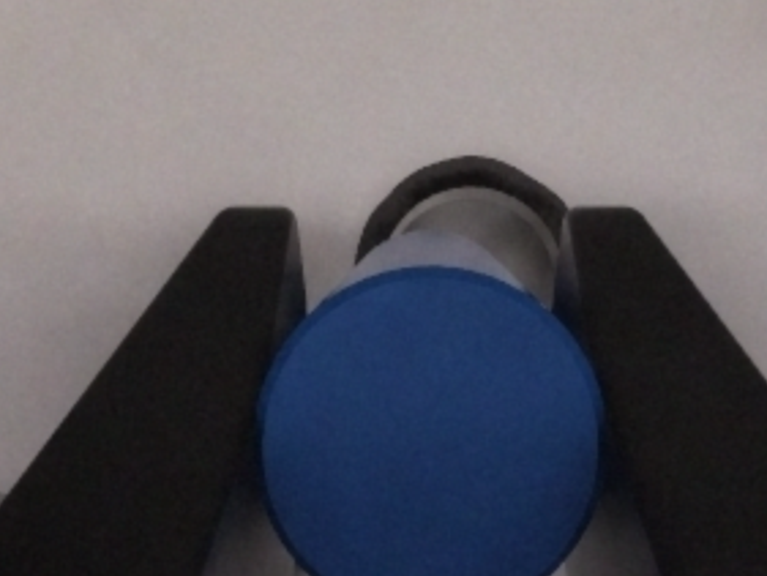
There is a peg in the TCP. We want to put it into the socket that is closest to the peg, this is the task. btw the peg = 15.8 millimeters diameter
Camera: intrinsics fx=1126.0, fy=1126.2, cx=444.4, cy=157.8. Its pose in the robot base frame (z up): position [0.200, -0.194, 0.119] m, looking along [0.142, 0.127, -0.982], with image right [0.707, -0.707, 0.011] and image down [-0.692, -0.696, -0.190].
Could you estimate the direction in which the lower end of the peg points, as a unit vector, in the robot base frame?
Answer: [0.11, 0.12, -0.99]

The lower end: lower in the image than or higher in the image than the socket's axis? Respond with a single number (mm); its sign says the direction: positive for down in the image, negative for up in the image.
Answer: 4.2

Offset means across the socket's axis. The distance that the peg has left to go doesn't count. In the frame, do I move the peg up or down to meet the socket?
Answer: up

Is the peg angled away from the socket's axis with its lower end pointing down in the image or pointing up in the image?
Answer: up

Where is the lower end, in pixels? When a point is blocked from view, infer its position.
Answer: [429, 319]

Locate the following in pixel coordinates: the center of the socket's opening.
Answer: [472, 276]

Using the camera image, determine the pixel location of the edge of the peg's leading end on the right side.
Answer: [519, 319]

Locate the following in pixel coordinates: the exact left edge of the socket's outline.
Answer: [380, 276]

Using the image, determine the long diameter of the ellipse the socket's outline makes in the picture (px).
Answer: 185

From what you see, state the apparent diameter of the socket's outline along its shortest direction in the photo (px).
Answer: 181

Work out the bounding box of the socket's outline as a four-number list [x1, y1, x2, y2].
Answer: [380, 185, 563, 369]

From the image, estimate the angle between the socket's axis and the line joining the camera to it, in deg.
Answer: 5

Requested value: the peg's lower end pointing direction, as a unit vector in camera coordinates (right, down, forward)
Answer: [-0.02, 0.03, 1.00]

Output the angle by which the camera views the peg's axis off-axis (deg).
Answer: 6

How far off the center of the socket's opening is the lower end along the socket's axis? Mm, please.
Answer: Unclear from nearly end-on: roughly 0 to 7 mm. A look from the side would settle it.

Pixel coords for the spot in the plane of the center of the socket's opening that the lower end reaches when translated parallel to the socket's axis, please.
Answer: [429, 321]

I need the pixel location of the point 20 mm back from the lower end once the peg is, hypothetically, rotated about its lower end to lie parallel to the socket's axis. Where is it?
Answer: [428, 305]

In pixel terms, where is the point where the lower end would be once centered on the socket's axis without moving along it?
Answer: [474, 272]
